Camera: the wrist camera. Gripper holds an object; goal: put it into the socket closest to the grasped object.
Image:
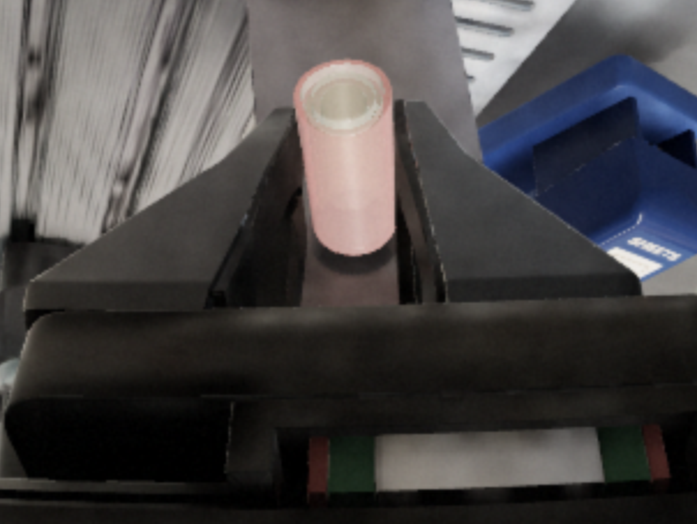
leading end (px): (354, 219)
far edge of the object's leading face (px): (352, 183)
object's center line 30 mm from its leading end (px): (344, 115)
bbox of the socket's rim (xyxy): [307, 189, 401, 275]
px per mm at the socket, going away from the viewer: 5.0
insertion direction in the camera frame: [0.01, 0.43, 0.90]
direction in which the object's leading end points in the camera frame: [0.04, 0.53, 0.85]
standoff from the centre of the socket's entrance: 5 mm
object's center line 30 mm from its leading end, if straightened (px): (350, 135)
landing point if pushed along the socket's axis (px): (355, 230)
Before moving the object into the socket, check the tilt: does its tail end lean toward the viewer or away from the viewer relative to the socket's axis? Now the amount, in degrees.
away, 7 degrees
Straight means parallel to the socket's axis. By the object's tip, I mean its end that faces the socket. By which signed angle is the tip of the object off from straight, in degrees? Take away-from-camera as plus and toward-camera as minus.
-7°
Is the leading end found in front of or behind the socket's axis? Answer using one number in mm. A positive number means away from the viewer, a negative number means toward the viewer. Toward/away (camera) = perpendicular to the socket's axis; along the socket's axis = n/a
0
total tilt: 7 degrees
